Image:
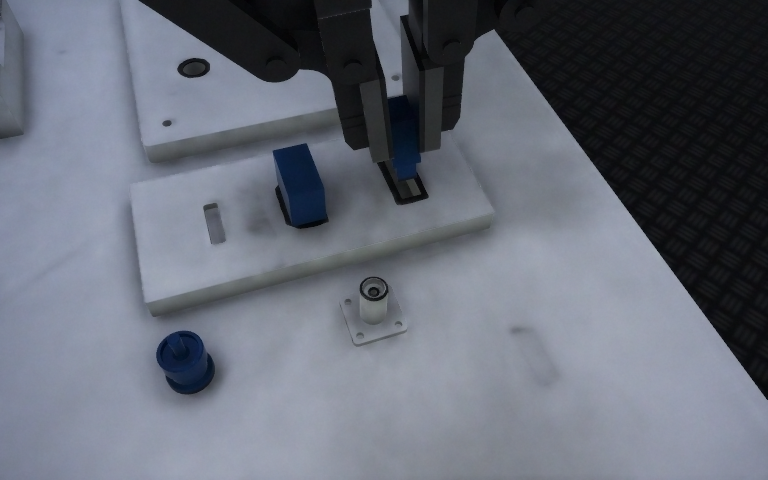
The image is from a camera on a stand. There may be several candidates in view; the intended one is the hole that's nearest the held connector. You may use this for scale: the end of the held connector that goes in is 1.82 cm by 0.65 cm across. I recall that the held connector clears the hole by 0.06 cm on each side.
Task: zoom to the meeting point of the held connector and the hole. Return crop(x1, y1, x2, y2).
crop(310, 60, 480, 230)
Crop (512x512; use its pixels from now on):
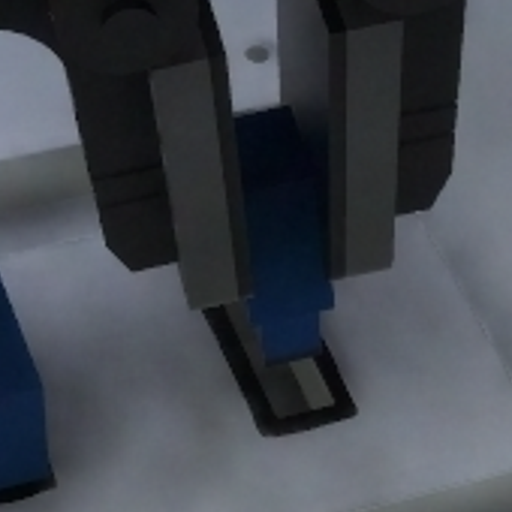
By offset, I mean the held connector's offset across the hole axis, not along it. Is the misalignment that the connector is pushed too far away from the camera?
Yes
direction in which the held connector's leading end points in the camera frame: [0.07, 0.47, 0.88]
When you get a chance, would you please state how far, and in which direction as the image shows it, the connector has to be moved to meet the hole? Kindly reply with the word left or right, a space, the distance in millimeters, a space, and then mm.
right 1.1 mm
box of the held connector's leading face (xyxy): [226, 228, 321, 368]
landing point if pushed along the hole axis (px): (269, 343)
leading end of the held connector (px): (272, 296)
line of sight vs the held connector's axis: 35°
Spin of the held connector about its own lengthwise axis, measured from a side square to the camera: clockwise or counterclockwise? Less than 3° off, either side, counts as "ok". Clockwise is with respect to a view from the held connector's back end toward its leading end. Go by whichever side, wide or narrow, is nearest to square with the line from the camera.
counterclockwise
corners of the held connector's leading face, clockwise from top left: (226, 241), (280, 228), (321, 354), (264, 368)
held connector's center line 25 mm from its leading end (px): (262, 153)
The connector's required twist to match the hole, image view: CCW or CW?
CCW
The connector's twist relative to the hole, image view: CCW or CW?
CW
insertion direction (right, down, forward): [-0.03, 0.59, 0.81]
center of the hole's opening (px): (278, 350)
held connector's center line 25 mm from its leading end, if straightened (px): (286, 126)
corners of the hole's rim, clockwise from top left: (220, 300), (280, 286), (338, 403), (276, 419)
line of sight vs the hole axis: 42°
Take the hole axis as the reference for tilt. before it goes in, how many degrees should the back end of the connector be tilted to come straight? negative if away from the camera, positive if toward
-9°
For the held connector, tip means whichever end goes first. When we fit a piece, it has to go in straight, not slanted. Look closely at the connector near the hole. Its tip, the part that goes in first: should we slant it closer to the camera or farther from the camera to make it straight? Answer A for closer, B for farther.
A
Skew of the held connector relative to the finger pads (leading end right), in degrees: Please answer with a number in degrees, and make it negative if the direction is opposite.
0
